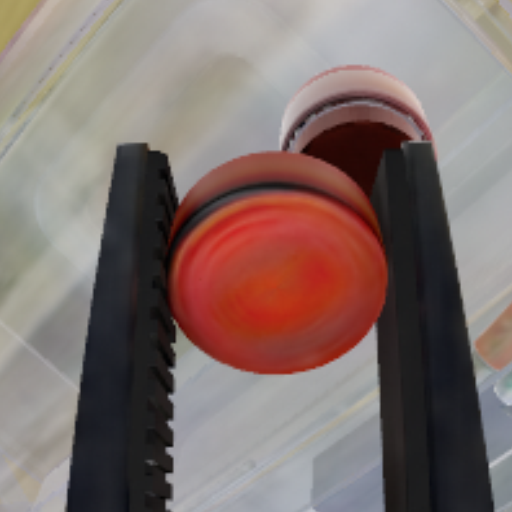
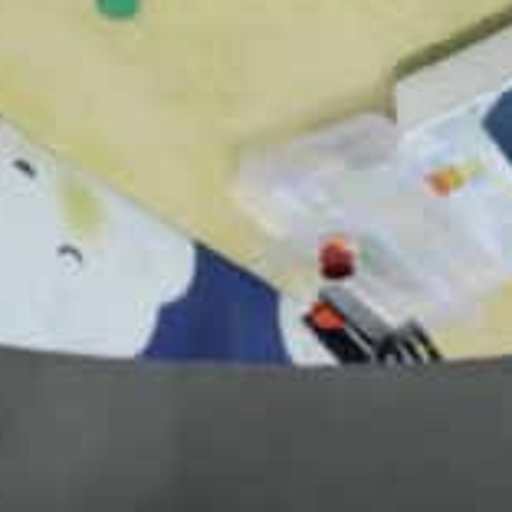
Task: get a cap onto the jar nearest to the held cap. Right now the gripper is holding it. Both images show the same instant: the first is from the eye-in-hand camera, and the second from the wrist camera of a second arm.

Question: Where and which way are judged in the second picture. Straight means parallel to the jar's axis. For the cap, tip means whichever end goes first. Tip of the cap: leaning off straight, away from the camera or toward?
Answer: Away
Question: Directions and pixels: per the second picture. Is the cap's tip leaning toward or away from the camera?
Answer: It's leaning away from the camera.
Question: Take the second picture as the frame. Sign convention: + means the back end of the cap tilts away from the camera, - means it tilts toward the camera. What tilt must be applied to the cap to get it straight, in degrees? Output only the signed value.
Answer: +3
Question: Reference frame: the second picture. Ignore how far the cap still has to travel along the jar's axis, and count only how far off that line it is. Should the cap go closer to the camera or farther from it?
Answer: Closer
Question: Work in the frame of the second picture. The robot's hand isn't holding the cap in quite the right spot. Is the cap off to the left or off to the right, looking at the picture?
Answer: It's off to the left.
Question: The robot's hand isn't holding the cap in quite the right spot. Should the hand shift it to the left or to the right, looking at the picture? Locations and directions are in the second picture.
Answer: It should shift it to the right.
